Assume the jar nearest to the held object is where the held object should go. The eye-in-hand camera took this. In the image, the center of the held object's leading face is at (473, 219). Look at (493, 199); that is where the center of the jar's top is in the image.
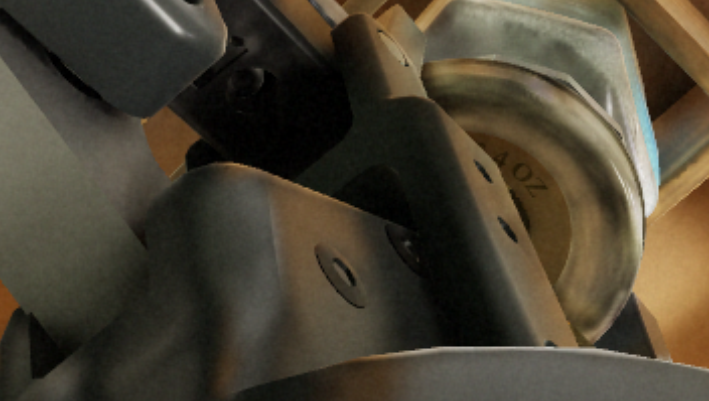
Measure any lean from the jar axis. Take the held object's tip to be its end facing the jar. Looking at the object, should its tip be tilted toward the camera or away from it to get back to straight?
away

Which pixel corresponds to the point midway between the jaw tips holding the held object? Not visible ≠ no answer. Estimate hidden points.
(476, 201)

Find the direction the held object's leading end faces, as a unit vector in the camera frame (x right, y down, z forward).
[0.13, -0.33, 0.94]

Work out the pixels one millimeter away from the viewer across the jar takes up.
6.0

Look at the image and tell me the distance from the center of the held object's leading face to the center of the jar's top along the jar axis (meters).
0.009

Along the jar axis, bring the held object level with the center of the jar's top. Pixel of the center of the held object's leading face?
(479, 197)

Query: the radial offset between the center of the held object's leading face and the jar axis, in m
0.002
